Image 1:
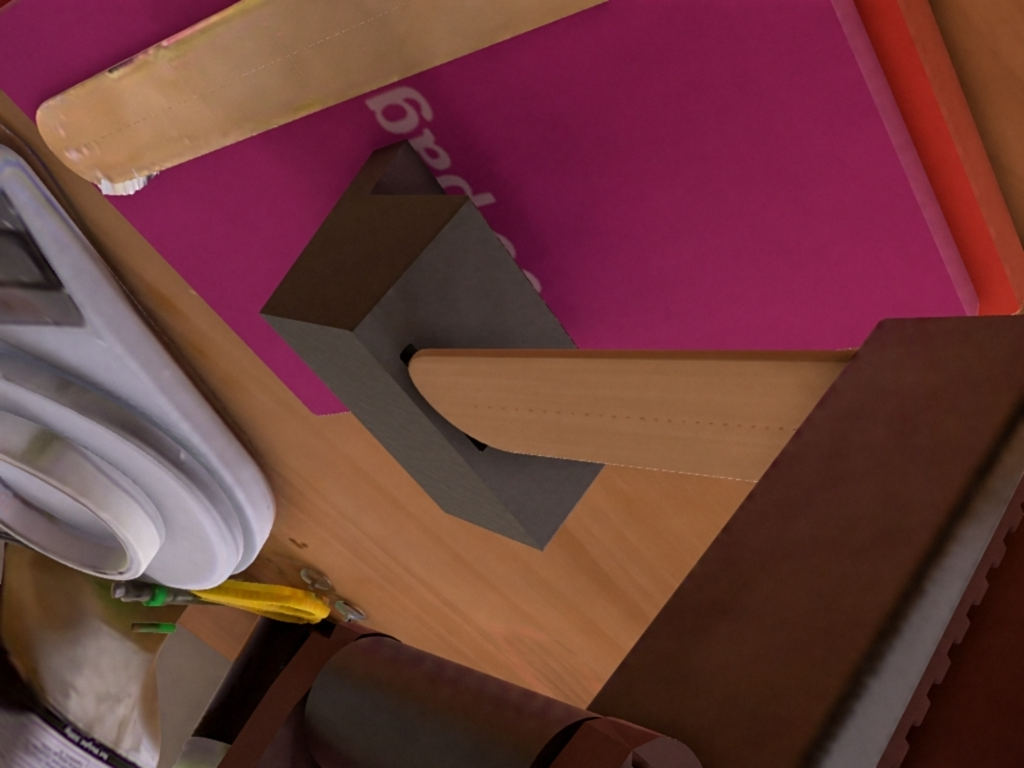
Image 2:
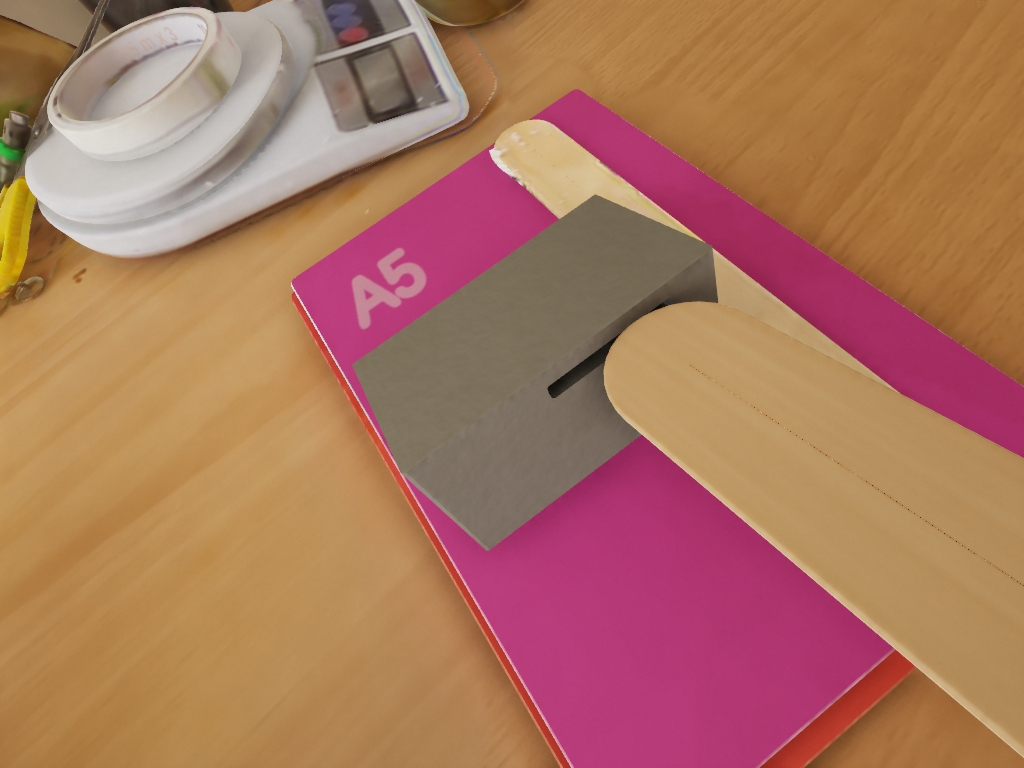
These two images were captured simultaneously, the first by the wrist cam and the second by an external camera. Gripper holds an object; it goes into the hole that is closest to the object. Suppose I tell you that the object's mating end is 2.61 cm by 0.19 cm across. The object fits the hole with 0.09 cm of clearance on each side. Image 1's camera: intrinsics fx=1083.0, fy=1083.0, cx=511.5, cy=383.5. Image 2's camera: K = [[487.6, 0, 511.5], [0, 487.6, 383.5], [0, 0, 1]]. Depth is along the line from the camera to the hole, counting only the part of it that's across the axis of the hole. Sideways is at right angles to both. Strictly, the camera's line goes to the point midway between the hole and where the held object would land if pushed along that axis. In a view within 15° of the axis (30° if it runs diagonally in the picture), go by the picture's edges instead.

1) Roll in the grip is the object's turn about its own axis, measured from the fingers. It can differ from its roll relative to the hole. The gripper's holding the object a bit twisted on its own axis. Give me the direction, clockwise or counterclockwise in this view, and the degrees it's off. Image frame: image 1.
Counterclockwise, 6°

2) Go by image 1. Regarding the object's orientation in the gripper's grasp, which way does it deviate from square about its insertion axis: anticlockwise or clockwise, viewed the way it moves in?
Anticlockwise

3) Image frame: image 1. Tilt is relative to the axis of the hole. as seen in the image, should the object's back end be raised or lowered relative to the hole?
it should be lowered.

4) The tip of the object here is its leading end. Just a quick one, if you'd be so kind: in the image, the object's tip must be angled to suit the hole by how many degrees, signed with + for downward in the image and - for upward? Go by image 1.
-6°

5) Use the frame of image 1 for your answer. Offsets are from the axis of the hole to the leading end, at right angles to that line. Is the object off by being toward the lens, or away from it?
Toward the lens, 4.8 mm.

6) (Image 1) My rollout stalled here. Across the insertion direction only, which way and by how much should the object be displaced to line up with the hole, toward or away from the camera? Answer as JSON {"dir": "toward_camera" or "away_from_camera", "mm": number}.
{"dir": "away_from_camera", "mm": 4.8}

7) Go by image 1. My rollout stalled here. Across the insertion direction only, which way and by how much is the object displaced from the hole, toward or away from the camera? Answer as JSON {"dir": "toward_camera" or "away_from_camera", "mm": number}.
{"dir": "toward_camera", "mm": 4.8}
